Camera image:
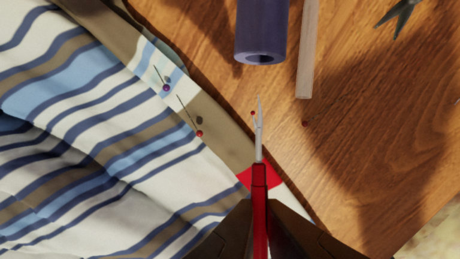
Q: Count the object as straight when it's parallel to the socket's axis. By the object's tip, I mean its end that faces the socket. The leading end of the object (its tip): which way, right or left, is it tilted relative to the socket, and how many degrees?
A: Left, 4.1°

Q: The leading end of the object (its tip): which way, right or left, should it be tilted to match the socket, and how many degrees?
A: Right, 4.1°
